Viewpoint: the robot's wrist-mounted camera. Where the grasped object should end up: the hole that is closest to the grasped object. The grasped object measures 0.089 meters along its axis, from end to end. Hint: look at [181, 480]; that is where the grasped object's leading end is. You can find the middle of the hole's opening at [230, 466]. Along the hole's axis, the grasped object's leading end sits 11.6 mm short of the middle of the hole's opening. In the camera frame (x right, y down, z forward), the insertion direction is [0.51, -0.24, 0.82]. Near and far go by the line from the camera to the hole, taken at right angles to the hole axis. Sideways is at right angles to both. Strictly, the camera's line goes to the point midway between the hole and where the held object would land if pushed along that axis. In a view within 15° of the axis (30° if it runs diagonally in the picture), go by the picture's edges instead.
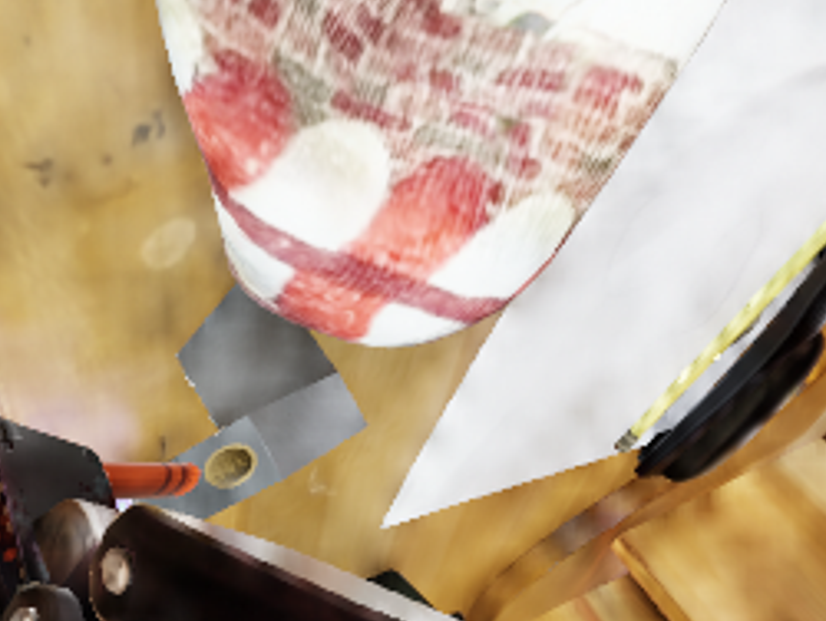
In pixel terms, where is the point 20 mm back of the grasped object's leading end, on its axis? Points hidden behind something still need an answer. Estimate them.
[121, 481]

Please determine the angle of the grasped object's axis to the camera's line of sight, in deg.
36 degrees

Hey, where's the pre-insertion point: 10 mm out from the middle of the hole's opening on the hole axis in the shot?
[206, 479]

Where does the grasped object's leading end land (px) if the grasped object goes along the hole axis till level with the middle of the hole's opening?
[209, 465]

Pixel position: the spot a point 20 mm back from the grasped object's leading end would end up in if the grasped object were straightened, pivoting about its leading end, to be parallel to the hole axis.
[125, 509]

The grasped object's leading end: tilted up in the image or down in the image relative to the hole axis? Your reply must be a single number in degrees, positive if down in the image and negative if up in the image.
15

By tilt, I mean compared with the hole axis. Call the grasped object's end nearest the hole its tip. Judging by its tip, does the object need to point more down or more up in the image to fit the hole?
up

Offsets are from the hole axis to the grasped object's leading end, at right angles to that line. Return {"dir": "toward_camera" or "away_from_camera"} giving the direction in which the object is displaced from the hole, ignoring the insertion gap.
{"dir": "away_from_camera"}

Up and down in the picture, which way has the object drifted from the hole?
Up

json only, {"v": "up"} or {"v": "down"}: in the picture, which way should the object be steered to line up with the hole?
{"v": "down"}
